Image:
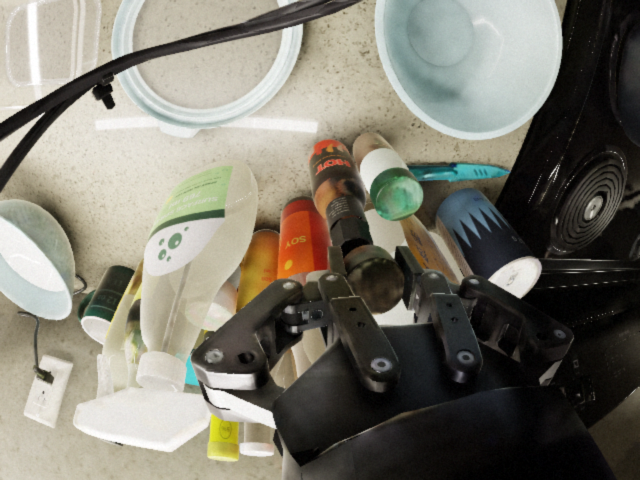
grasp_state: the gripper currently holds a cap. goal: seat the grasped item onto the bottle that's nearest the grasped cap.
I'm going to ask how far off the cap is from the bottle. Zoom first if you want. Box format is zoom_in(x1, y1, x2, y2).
zoom_in(300, 210, 450, 360)
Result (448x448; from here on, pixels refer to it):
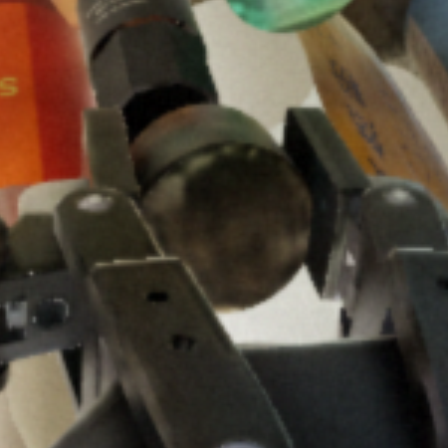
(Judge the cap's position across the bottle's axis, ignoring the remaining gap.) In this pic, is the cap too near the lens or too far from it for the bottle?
Too near
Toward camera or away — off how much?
6 mm toward the camera.
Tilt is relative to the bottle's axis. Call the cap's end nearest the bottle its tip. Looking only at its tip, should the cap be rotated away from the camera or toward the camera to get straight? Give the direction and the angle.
Toward the camera, 25°
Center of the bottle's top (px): [164, 125]
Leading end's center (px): [202, 183]
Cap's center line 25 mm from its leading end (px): [225, 235]
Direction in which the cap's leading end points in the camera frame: [-0.01, -0.26, 0.96]
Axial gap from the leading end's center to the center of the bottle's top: 25 mm
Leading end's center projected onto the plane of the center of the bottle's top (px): [179, 101]
